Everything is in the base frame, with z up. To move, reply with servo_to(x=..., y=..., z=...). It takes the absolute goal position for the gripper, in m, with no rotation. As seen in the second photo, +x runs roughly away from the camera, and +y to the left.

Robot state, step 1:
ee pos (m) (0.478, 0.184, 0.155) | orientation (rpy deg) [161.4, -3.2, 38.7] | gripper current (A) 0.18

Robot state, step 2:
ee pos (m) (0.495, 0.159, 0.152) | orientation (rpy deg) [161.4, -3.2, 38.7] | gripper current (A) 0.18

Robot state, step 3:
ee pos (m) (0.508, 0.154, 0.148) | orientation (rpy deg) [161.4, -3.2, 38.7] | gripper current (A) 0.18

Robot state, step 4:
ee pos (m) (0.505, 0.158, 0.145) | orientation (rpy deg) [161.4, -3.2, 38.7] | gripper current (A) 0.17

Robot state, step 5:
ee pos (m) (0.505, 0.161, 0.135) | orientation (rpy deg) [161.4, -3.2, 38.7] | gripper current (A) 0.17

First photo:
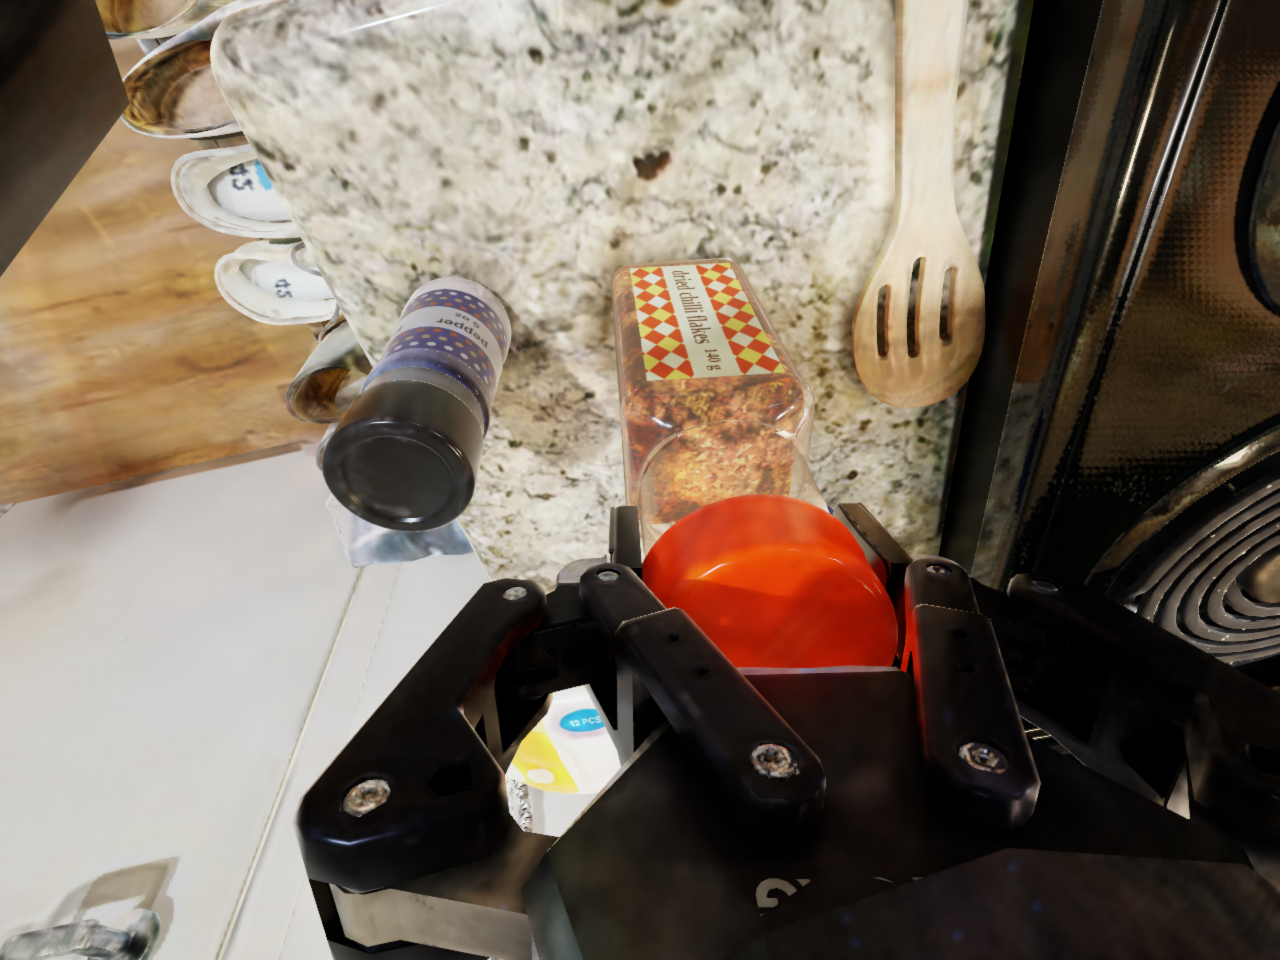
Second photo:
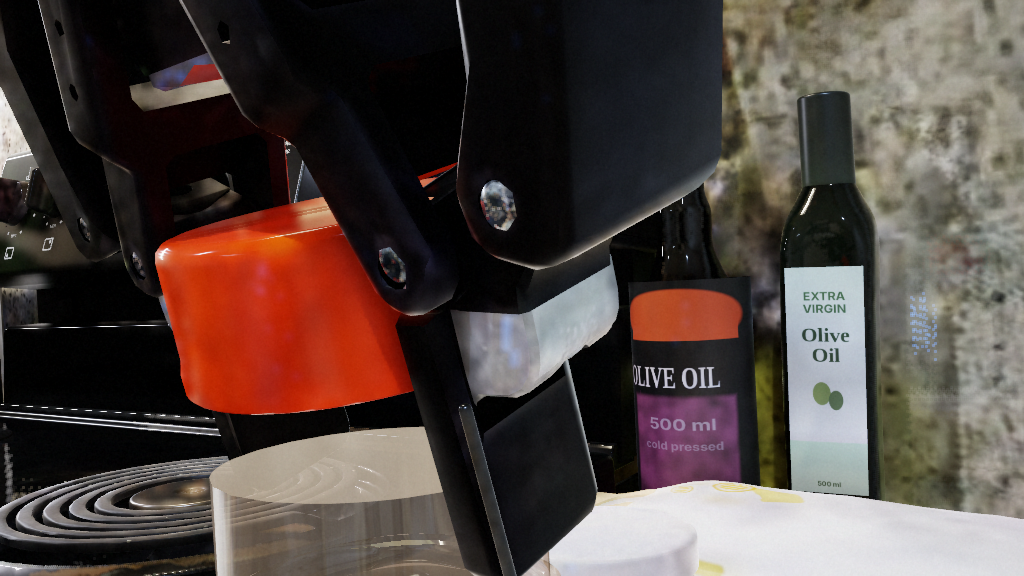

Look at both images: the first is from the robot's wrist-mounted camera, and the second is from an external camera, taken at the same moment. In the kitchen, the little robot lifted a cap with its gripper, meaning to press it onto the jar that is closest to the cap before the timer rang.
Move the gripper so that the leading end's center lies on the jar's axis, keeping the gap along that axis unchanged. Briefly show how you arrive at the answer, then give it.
Now at (0.505, 0.161, 0.135)
Move by (0.001, 0.000, 0.000)
x: 0.505 + 0.001 = 0.506
y: 0.161 + 0.000 = 0.161
z: 0.135 + 0.000 = 0.135
So: servo_to(x=0.506, y=0.161, z=0.135)
